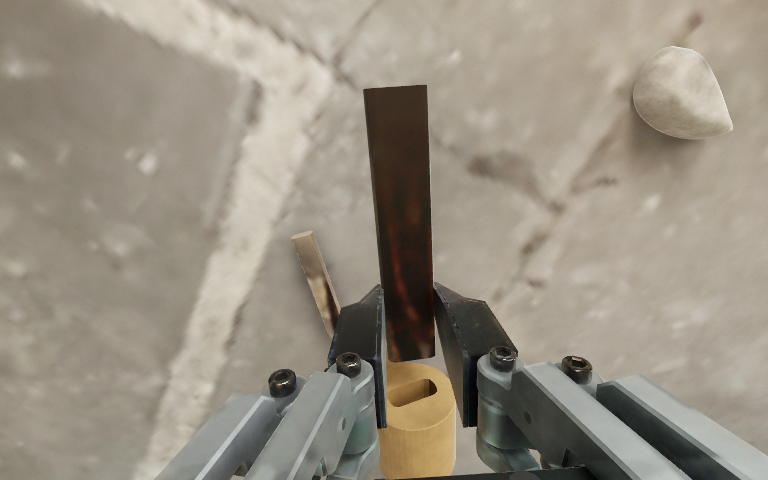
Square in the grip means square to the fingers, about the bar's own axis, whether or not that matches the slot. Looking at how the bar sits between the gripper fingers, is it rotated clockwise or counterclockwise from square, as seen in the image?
Counterclockwise

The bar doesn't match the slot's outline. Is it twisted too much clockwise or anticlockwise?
clockwise
